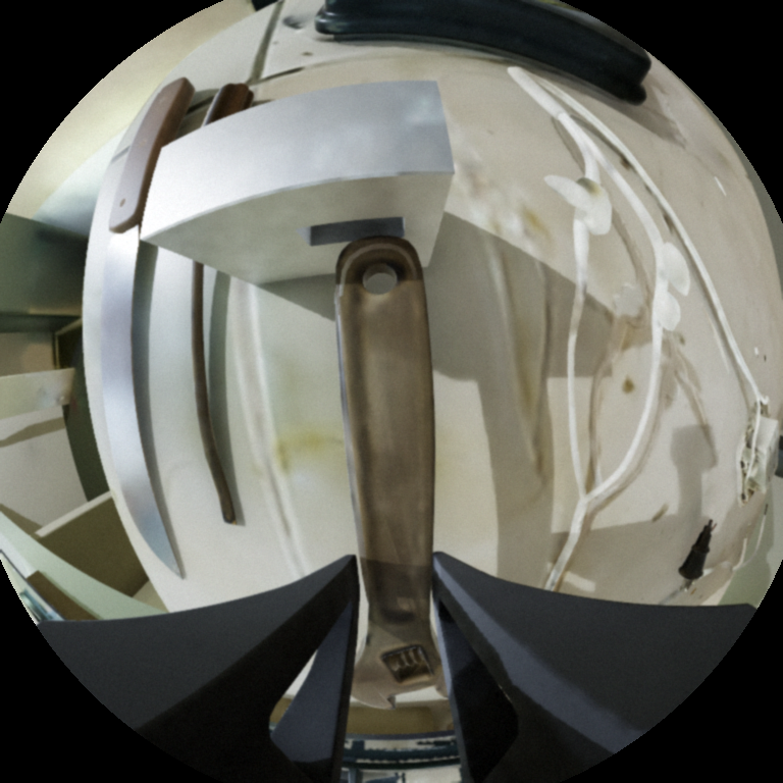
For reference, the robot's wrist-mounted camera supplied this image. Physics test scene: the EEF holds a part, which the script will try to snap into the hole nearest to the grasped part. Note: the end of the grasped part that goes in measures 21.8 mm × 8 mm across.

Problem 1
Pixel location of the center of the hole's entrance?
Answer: (352, 231)
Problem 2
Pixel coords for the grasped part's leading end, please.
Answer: (377, 240)
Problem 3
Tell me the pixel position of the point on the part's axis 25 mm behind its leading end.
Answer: (381, 329)
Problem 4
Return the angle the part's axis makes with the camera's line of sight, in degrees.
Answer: 61
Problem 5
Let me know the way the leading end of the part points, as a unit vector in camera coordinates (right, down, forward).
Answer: [-0.05, -1.00, -0.02]
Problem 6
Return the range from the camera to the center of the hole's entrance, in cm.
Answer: 8.1 cm
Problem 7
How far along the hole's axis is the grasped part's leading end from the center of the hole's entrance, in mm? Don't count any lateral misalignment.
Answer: 2.2 mm
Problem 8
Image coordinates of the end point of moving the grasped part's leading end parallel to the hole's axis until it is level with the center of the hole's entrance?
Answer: (377, 233)
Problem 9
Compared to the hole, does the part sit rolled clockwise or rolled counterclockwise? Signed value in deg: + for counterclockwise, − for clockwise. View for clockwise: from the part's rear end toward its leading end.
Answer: -1
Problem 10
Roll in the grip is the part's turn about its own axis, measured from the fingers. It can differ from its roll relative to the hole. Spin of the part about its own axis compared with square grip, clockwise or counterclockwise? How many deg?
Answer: 1 degree counterclockwise
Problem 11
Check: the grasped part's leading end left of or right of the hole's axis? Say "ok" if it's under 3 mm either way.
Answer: right
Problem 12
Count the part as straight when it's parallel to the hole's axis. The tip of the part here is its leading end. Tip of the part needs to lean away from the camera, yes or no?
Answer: No
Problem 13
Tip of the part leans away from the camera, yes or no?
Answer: Yes
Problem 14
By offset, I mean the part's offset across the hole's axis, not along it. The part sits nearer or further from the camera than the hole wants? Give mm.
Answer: Further, 2.3 mm.
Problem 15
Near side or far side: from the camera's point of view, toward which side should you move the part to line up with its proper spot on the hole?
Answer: Near side
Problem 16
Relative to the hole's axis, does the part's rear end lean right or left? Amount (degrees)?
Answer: 0 degrees
